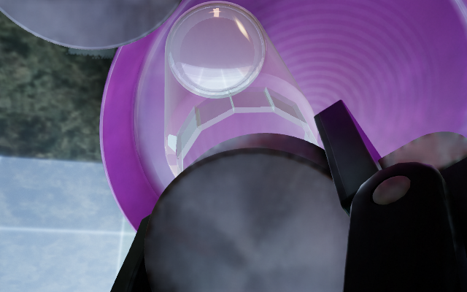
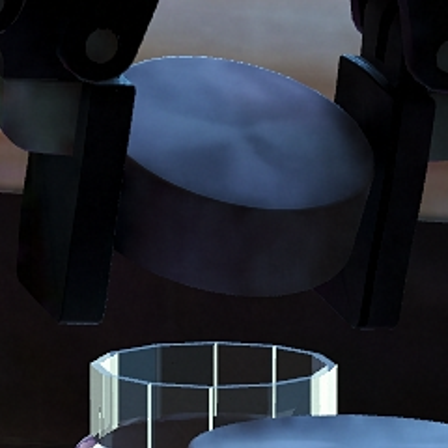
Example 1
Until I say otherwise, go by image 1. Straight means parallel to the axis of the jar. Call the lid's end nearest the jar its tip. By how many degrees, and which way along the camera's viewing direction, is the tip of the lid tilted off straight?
23° away from the camera
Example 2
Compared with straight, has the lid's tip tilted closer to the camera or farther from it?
Farther from the camera.
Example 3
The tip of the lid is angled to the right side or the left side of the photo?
It is angled to the right side.
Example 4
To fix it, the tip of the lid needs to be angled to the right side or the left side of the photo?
It needs to be angled to the left side.
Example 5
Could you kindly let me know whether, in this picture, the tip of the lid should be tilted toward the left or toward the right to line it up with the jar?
The tip should be tilted toward the left.
